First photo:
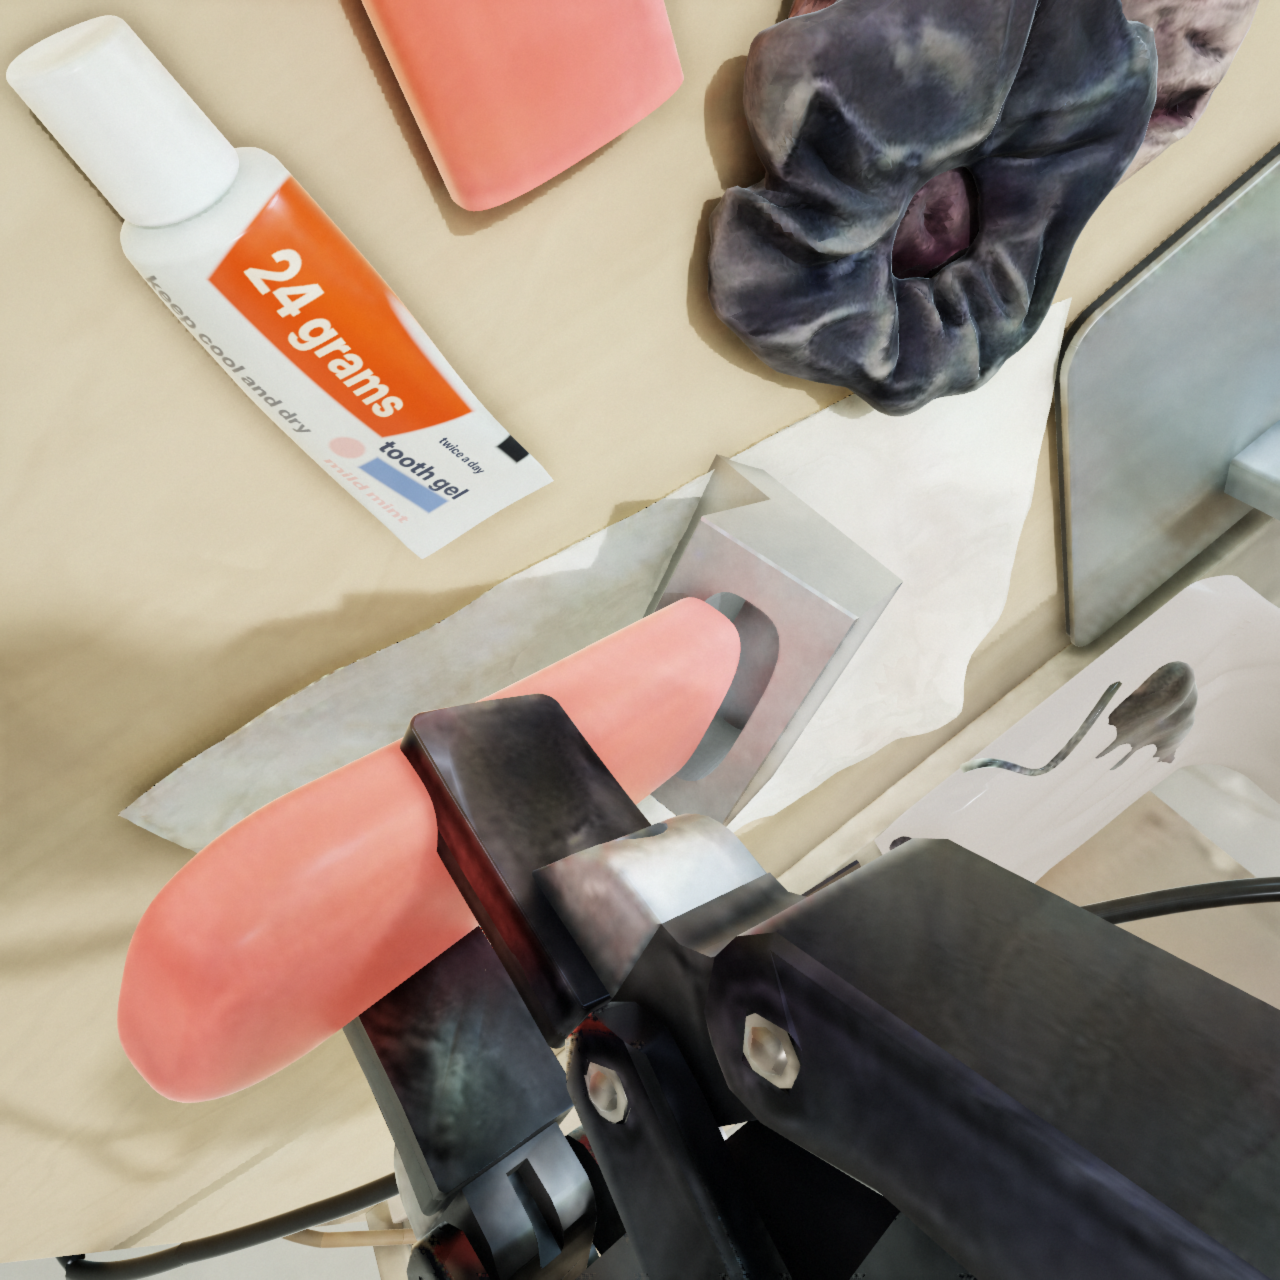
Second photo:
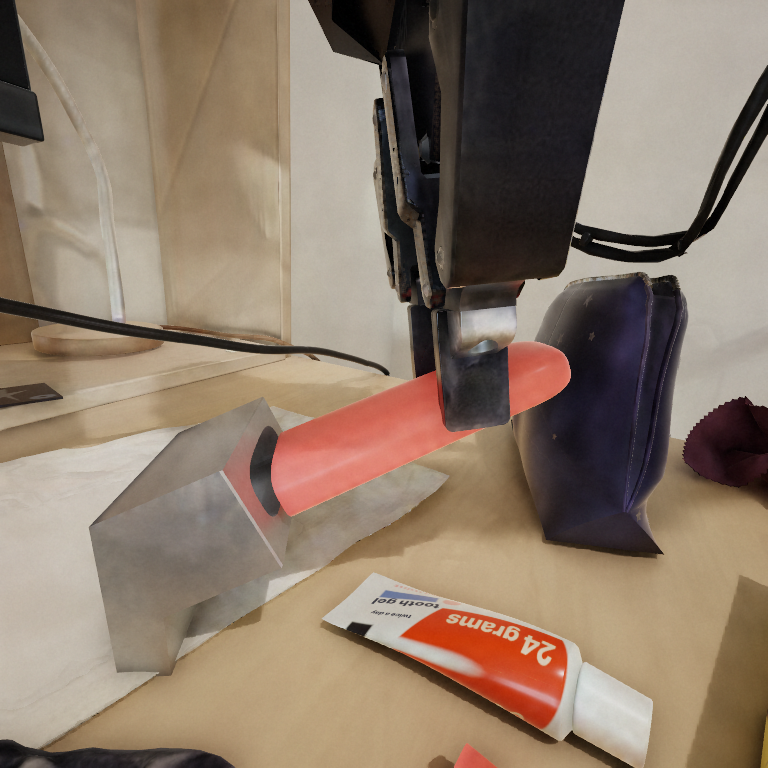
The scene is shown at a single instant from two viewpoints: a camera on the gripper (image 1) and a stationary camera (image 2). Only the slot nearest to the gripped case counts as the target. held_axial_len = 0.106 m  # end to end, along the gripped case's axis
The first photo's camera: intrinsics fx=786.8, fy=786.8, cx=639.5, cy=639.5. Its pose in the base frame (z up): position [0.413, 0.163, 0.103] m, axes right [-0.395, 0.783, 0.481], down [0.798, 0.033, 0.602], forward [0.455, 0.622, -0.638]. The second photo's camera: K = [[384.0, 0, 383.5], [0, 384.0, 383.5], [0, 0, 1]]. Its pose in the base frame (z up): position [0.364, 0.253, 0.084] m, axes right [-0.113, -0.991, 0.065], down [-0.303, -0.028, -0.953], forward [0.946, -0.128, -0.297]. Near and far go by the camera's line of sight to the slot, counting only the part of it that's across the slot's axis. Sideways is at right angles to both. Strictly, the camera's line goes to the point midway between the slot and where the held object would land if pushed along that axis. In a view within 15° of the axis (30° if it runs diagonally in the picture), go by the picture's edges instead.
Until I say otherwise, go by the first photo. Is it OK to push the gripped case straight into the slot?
No. Move the gripped case 3 mm toward the bottom of the picture and 5 mm toward the viewer. Then push it straight in.
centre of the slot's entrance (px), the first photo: (707, 691)
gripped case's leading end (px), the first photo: (675, 692)
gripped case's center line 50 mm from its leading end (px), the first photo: (526, 789)
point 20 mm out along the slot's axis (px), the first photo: (661, 723)
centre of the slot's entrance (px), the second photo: (271, 465)
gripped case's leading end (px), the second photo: (285, 469)
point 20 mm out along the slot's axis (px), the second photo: (322, 443)
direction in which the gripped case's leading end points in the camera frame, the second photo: [-0.92, 0.40, 0.01]
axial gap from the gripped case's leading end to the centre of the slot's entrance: 3 mm
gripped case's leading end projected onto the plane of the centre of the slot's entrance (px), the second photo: (279, 472)
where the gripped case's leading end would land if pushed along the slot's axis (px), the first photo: (681, 689)

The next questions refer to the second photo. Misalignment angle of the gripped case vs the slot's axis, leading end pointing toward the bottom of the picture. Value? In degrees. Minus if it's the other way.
0

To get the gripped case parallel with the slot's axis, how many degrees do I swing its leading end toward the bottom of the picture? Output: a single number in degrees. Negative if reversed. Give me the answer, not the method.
0
